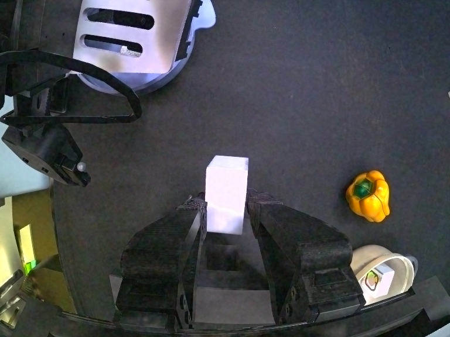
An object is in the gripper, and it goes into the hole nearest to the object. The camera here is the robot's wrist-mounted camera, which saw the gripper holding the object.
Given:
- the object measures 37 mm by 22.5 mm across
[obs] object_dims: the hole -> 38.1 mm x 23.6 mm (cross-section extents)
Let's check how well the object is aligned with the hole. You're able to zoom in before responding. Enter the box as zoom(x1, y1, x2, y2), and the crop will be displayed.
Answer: zoom(120, 100, 310, 290)
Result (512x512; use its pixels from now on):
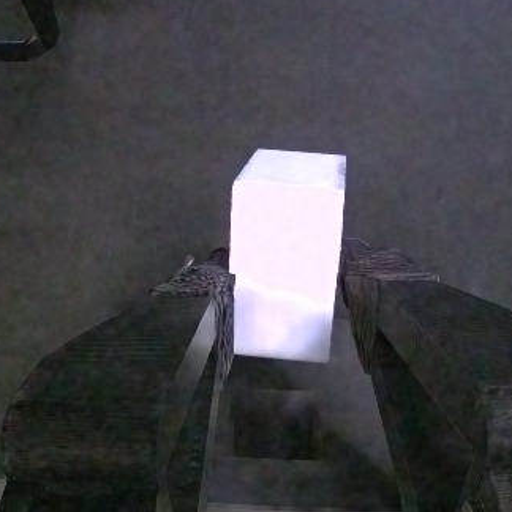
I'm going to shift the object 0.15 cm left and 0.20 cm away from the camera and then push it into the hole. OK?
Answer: No. Tilt the object's rear end 8° away from the camera, pivoting on its leading end. Roll it 5° counterclockwise, as seen from its rear end. Then make that move, and slide it straight in.
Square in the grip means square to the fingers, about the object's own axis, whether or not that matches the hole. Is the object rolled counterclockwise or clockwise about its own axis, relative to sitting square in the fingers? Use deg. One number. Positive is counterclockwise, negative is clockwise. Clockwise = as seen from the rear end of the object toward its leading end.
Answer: -8
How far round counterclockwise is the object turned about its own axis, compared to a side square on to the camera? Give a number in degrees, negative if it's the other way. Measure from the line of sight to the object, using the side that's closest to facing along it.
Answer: -4
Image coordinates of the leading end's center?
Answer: (285, 324)
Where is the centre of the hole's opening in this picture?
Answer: (274, 420)
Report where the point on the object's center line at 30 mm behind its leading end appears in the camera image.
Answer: (293, 205)
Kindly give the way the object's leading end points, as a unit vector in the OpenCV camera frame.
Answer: [-0.06, 0.97, 0.25]
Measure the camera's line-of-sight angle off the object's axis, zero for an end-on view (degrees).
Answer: 63°
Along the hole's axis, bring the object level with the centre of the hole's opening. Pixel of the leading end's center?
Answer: (280, 424)
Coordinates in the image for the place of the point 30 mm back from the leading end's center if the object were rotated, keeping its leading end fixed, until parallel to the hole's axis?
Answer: (292, 201)
